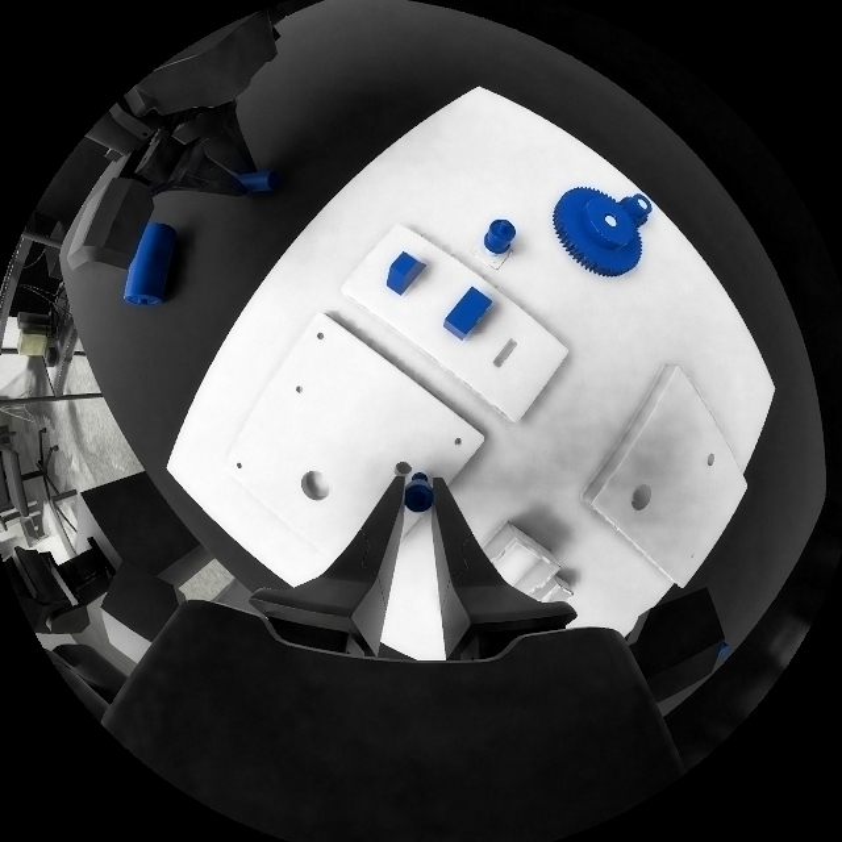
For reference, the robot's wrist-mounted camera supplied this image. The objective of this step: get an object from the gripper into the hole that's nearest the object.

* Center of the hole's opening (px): (403,470)
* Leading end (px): (419,479)
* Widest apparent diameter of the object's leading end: 16 px
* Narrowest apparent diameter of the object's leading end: 15 px
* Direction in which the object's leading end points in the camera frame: [0.01, -0.10, 1.00]
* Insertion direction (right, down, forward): [0.02, -0.10, 0.99]
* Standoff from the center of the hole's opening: 4.4 mm
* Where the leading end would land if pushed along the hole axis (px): (419,477)
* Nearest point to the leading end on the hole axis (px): (402,472)
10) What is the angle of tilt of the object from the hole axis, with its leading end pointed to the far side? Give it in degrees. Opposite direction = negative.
0.3
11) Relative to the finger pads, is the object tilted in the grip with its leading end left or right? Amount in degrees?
0.0°
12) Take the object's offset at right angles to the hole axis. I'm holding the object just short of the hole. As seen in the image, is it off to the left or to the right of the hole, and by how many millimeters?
To the right, 9.1 mm
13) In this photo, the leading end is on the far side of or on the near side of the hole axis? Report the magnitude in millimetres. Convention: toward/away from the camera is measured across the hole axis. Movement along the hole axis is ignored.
Far side, 1.8 mm
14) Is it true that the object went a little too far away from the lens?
Yes
